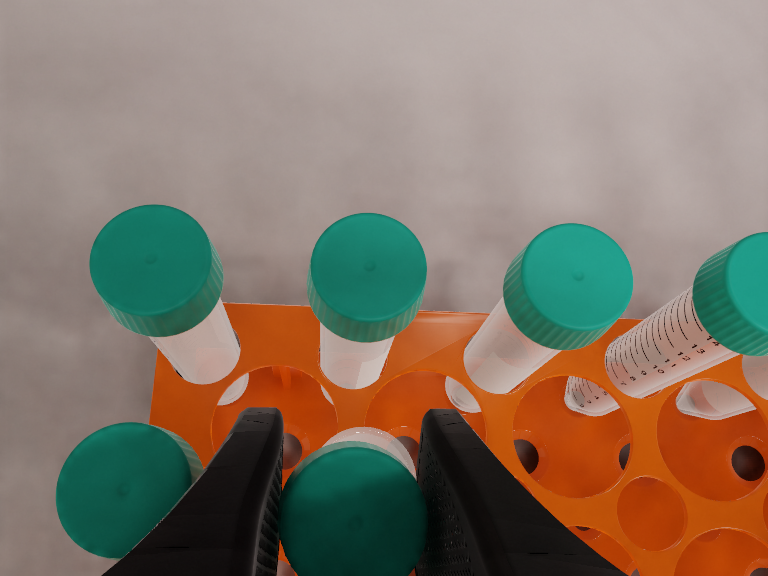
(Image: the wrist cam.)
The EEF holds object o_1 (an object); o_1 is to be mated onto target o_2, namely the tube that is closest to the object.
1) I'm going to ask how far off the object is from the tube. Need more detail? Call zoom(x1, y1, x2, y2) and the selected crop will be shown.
zoom(210, 336, 450, 576)
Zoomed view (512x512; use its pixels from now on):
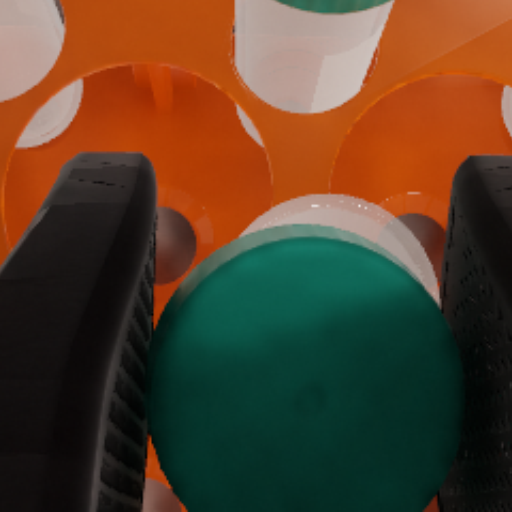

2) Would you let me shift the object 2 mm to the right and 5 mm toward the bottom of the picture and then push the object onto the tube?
No. That move goes the wrong way. Tilt the object's tail end 7.4° toward the top of the picture, pivoting on its leading end. Shift the object 2 mm to the right and 5 mm toward the top of the picture. Then guide it straight on.
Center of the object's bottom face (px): (300, 381)
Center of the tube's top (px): (327, 307)
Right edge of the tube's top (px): (441, 308)
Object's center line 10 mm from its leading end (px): (308, 397)
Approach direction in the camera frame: [-0.08, 0.32, 0.94]
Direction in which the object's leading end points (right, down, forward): [-0.09, 0.20, 0.98]

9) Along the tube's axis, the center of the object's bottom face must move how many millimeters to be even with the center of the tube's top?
Can't tell exactly when looking along the axis: about 0 to 10 mm. A side view would help.
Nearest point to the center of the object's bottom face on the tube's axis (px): (330, 302)
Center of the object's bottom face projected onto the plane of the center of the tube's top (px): (298, 384)
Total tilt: 7.4°
